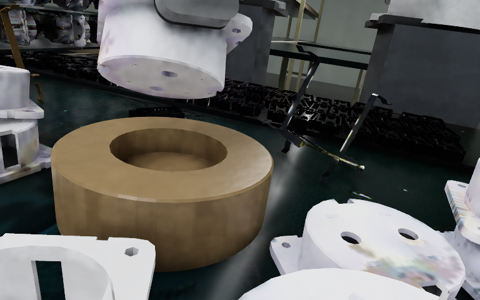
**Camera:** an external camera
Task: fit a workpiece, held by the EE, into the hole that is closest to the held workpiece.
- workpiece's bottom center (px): (162, 82)
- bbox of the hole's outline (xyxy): [109, 128, 226, 171]
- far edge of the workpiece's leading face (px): (161, 97)
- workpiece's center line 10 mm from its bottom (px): (166, 54)
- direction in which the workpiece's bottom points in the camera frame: [-0.08, 0.99, -0.11]
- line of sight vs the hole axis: 68°
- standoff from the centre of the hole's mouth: 23.7 mm
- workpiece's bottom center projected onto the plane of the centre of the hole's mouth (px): (160, 147)
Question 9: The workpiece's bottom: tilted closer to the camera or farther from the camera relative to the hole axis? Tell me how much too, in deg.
27° closer
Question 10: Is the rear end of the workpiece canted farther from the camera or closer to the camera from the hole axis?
farther
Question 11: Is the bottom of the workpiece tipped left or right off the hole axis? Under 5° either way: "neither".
neither
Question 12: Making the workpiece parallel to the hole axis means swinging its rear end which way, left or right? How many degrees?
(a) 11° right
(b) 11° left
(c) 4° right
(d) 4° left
d
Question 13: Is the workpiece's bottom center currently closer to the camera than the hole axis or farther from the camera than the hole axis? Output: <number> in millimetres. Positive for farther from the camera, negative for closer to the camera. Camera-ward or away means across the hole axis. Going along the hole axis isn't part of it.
-1.3
